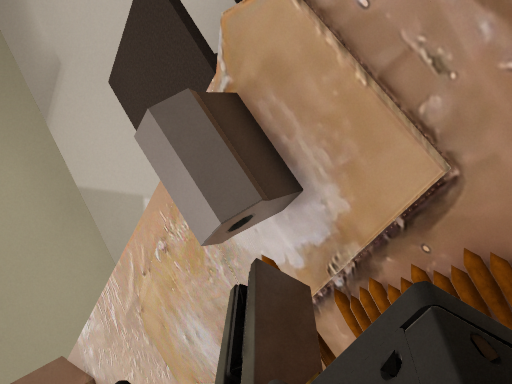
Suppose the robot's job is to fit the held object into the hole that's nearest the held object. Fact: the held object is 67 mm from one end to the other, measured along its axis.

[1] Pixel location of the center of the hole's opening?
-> [240, 223]

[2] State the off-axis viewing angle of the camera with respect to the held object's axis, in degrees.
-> 78 degrees

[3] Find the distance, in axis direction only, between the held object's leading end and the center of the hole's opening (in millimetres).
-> 14.8 mm

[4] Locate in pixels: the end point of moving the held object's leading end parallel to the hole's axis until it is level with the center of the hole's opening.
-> [242, 224]

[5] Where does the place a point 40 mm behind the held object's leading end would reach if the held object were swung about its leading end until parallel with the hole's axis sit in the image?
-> [317, 340]
